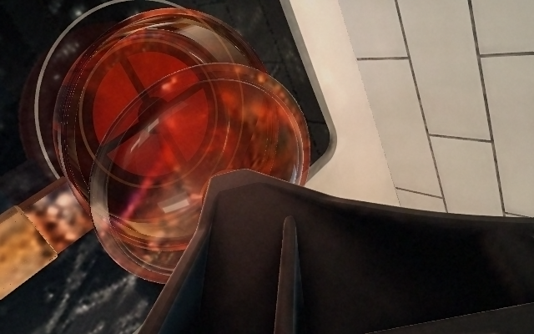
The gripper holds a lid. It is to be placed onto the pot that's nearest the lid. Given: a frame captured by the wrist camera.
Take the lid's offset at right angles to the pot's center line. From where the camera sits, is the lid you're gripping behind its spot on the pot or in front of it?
Behind
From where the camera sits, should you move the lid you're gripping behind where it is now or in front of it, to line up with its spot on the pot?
In front
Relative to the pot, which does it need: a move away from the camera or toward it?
toward
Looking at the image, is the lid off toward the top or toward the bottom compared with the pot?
It's off toward the bottom of the image.
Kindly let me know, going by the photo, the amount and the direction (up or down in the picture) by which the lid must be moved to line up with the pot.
Up, 14 mm
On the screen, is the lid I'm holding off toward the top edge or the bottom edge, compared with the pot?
bottom
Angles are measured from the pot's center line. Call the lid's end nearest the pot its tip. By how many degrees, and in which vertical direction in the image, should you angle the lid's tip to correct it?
15° down
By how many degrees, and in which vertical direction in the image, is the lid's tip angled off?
15° up
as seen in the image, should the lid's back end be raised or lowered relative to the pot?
it should be raised.
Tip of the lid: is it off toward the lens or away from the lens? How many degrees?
Away from the lens, 2°
